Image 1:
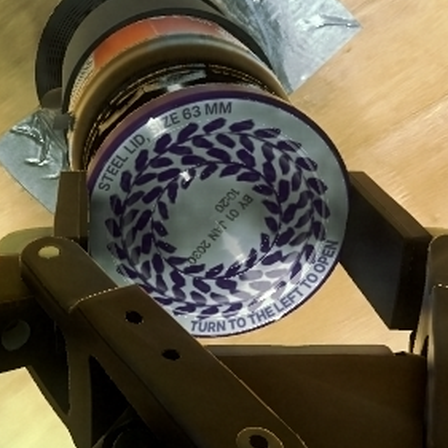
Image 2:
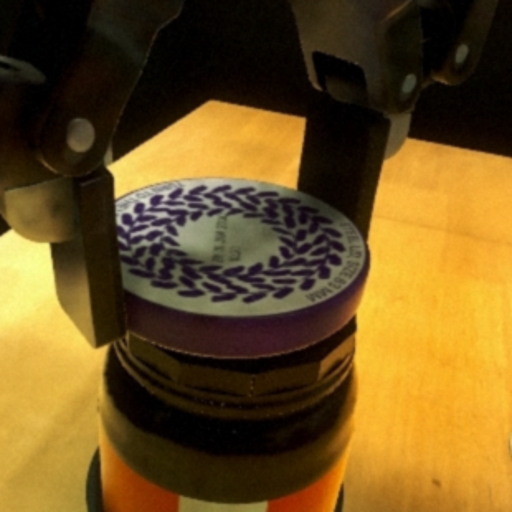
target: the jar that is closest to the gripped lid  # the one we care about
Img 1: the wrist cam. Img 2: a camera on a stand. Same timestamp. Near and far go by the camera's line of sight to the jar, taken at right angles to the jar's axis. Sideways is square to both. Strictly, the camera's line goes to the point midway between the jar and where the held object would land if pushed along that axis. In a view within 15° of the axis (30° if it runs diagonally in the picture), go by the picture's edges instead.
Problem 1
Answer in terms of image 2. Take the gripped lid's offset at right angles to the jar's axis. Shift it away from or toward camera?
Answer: Toward
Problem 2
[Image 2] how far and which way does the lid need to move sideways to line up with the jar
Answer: 3.3 mm right
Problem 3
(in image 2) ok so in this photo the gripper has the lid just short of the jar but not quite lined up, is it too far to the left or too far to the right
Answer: too far to the left
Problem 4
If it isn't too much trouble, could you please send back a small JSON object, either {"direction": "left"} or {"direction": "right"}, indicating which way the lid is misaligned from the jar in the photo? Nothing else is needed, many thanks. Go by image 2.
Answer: {"direction": "left"}
